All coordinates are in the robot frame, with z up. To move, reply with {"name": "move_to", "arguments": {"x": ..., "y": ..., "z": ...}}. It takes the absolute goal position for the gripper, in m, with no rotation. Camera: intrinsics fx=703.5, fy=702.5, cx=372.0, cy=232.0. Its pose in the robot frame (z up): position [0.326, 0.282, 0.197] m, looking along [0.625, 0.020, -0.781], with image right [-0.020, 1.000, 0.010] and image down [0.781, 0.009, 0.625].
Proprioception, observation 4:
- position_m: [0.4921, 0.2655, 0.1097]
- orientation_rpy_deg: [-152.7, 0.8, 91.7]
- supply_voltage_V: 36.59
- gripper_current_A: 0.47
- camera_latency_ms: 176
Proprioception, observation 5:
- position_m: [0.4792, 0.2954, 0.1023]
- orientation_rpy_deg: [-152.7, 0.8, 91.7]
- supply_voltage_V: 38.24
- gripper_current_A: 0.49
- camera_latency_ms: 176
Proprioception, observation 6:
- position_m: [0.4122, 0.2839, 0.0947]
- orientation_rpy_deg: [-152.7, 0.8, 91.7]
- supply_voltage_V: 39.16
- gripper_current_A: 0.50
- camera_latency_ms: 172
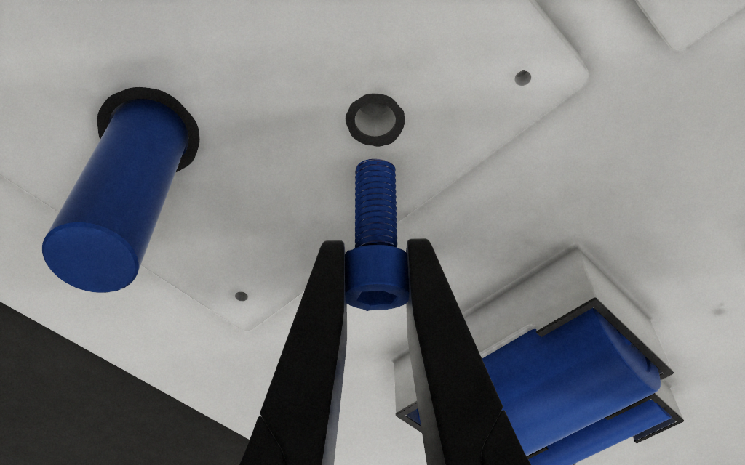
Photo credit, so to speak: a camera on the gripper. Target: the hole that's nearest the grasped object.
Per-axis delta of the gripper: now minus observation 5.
[-0.0670, -0.0115, -0.0076]
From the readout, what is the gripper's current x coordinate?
0.4122
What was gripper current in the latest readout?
0.50 A
